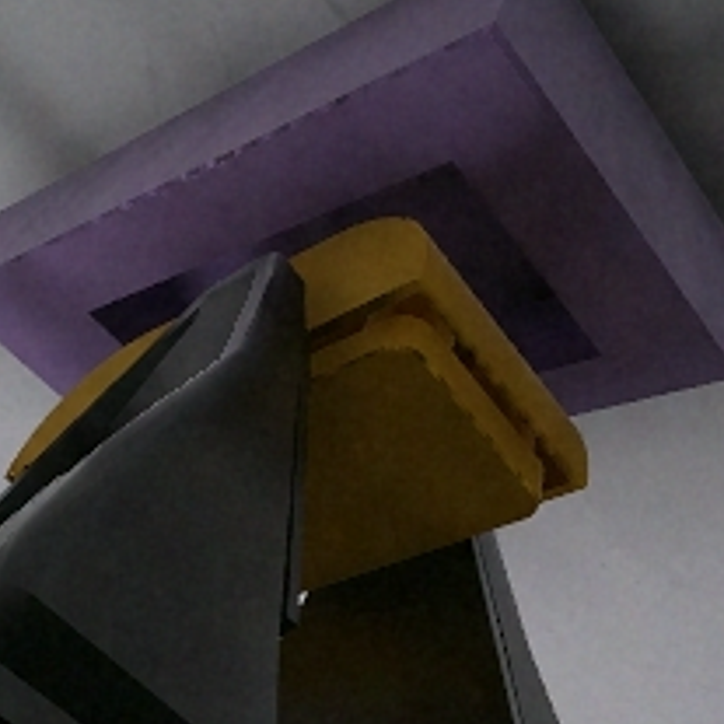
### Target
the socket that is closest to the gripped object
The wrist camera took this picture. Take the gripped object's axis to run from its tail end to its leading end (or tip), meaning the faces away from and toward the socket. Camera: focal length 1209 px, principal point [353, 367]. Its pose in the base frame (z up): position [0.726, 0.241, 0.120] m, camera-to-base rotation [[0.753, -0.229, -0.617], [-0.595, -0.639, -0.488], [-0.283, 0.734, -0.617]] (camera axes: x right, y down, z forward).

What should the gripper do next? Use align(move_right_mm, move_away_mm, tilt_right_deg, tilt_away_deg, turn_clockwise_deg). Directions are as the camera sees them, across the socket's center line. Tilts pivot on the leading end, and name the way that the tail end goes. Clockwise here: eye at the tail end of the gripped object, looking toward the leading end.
align(-0.6, 1.5, -2, 10, 1)
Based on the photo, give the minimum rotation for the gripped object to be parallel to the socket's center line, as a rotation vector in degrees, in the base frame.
[4, -9, 0]
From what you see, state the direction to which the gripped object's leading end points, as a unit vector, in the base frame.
[-0.16, -0.07, -0.98]
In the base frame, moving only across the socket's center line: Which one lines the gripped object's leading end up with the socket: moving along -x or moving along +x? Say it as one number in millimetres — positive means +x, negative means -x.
-1.6
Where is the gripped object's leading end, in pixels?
[312, 376]
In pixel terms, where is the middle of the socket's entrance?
[325, 332]
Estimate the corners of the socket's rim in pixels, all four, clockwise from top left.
[86, 312], [452, 160], [602, 356], [237, 453]
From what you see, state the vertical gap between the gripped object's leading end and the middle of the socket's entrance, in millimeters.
8.7 mm
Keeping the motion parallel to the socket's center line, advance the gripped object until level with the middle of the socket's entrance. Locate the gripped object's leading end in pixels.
[332, 327]
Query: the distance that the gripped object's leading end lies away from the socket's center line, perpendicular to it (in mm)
1.6 mm
